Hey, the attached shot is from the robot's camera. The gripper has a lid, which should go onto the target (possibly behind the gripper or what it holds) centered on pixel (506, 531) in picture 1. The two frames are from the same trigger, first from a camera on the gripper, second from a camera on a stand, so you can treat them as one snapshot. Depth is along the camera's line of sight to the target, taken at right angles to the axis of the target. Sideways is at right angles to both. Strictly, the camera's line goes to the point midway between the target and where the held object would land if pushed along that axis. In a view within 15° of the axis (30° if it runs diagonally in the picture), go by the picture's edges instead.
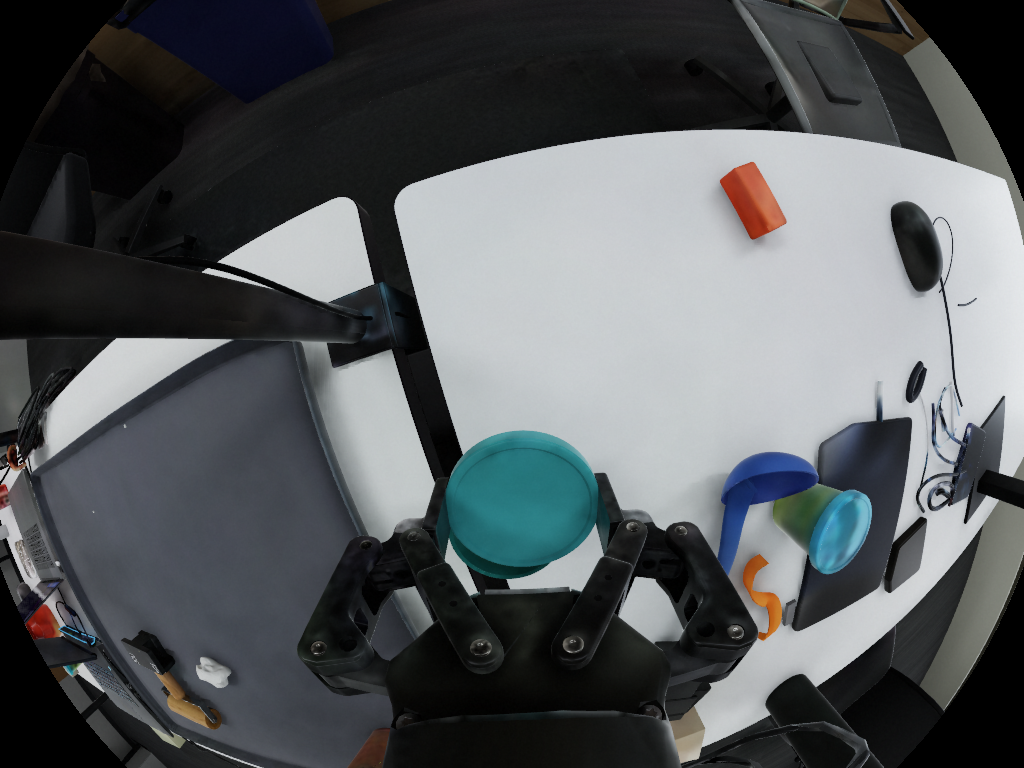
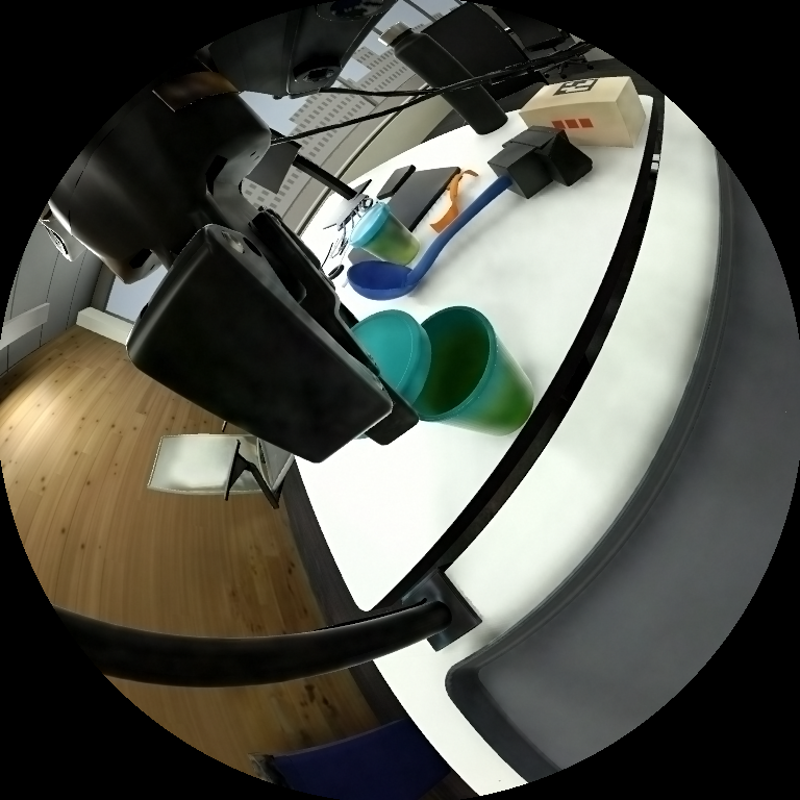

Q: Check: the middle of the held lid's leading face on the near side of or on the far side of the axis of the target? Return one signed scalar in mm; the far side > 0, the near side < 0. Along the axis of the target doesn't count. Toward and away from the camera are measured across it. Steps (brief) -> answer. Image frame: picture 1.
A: Picture 1: leading end at x=522, y=499, target at x=506, y=531
Picture 2: leading end at x=372, y=374, target at x=438, y=359
Let g be the gap along the axis, d the offset away from picture 1's camera, and s the offset to the right in picture 1
s ≈ 8.1 mm
In picture 1 it looks -15.8 mm out along the axis: 0.46 g + 0.89 d - 0.04 s = -15.8
In picture 2 it looks 25.0 mm out along the axis: 0.73 g - 0.17 d + 0.66 s = 25.0
Solving: g = 20.4 mm, d = -27.9 mm
Answer: -27.9
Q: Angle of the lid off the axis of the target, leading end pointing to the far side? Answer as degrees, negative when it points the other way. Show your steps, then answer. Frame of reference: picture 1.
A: If it were straight, the lid would be seen about 22° from end-on
It's seen about 32° from end-on
Its tail end leans 32 - 22 = 10° to the far side, so its leading end points to the near side
Answer: -10
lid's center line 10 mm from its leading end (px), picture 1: x=522, y=510
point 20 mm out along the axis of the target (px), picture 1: x=506, y=548
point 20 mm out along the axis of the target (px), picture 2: x=412, y=343
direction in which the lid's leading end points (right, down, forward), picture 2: [0.58, 0.40, 0.71]
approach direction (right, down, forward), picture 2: [0.71, 0.29, 0.64]
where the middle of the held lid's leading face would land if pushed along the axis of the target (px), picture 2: x=400, y=386
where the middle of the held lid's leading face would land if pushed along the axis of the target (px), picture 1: x=521, y=484
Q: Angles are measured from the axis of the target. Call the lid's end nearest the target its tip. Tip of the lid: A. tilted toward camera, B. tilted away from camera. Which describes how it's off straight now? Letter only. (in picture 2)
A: B
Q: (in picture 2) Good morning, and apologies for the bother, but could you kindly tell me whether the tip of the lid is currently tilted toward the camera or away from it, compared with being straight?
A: Away
